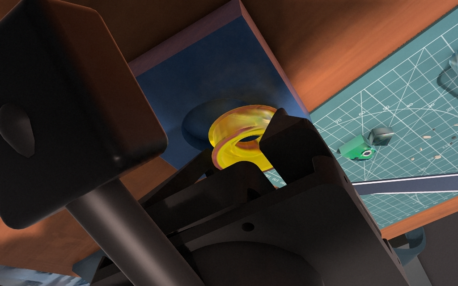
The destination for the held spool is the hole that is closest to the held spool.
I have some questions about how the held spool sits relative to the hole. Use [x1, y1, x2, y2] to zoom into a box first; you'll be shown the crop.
[150, 10, 350, 210]
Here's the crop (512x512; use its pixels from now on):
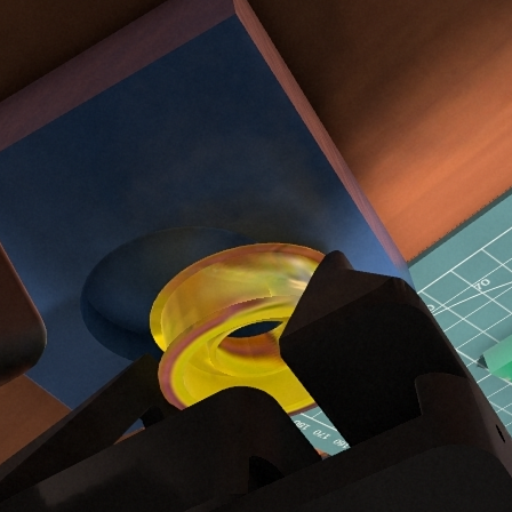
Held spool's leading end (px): (250, 311)
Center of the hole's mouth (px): (185, 303)
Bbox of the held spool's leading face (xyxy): [149, 243, 348, 368]
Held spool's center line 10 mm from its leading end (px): (257, 344)
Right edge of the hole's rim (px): (289, 288)
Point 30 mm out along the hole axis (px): (196, 403)
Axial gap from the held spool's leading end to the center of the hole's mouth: 4.4 mm
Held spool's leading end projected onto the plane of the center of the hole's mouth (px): (247, 297)
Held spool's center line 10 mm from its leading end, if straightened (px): (255, 343)
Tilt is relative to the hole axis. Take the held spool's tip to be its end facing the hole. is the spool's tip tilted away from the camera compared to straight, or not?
no
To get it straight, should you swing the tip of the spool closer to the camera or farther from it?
farther
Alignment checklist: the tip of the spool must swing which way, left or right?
right
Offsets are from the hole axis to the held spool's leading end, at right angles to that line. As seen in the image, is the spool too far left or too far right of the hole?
Too far right
